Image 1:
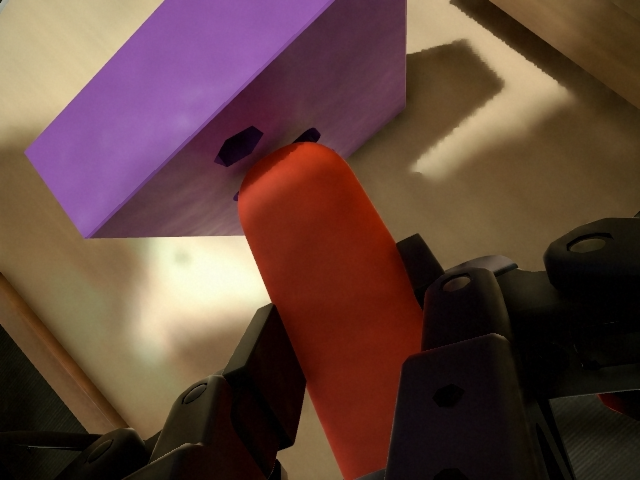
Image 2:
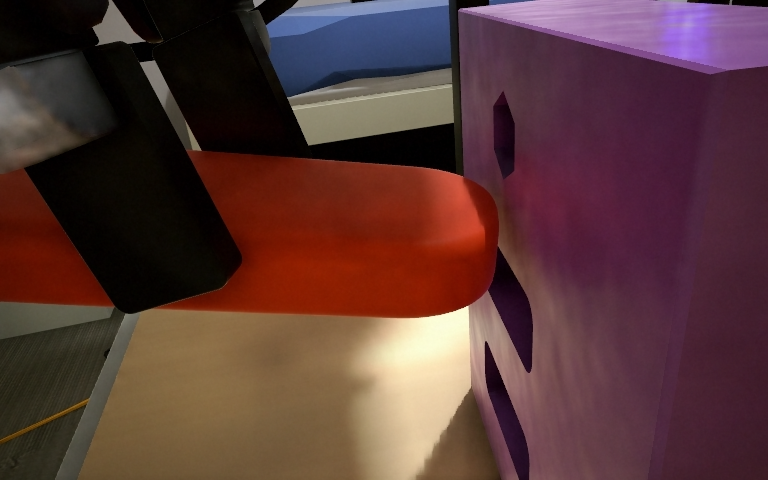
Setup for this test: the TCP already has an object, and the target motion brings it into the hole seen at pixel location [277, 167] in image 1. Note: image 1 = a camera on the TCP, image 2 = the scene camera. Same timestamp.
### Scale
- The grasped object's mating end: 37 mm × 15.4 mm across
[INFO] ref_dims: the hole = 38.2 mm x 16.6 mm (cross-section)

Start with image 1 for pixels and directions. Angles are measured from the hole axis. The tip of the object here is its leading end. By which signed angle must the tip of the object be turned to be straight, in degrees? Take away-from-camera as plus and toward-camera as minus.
-4°
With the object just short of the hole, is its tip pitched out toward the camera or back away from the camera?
Back away from the camera
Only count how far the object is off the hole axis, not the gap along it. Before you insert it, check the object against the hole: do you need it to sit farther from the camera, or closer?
Farther
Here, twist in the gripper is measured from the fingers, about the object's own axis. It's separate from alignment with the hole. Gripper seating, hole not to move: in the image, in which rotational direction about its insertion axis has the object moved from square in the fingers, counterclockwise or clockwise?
Clockwise
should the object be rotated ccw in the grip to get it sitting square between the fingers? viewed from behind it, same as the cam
yes
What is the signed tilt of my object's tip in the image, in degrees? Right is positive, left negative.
11°
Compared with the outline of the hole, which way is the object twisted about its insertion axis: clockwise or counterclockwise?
It's twisted clockwise.
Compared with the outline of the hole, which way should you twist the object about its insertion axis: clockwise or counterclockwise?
Twist it counterclockwise.
